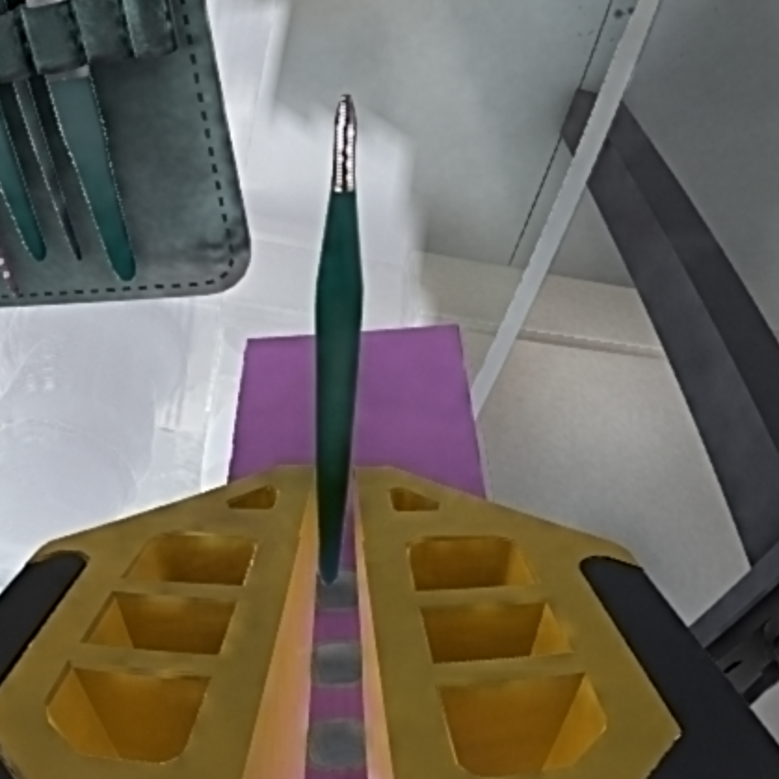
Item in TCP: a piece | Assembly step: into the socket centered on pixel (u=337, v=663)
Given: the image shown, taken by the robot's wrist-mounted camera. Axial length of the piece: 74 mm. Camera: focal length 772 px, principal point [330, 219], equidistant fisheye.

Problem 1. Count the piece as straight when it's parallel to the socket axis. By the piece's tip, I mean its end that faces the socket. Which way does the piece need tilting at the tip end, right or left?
Right
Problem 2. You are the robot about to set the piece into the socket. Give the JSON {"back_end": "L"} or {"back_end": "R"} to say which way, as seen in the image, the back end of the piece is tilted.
{"back_end": "R"}
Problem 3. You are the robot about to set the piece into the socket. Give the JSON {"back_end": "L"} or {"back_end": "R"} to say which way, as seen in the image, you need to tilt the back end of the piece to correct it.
{"back_end": "L"}
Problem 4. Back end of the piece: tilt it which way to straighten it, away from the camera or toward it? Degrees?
Toward the camera, 2°
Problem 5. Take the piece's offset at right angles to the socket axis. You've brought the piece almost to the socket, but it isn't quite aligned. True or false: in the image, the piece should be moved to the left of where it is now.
True
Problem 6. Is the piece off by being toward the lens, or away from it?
Away from the lens, 6.4 mm.
